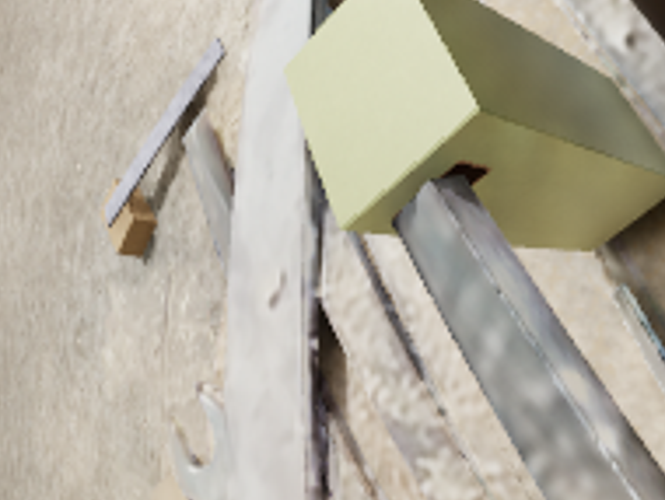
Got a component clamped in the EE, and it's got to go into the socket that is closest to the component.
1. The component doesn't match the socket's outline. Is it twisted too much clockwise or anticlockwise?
anticlockwise
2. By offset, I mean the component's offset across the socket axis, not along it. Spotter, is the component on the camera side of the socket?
Yes
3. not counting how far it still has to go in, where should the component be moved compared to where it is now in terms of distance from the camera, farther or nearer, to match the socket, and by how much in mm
farther, 4 mm
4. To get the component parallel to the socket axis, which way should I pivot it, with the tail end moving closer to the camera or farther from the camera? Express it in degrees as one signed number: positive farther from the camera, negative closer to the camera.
-2
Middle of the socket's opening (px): [443, 193]
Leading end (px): [424, 195]
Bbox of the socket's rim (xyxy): [395, 162, 490, 220]
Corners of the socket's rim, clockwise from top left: [395, 215], [458, 162], [490, 170], [429, 220]
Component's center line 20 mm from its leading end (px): [484, 295]
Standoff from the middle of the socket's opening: 1 mm
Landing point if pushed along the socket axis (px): [423, 192]
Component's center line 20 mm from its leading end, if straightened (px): [474, 299]
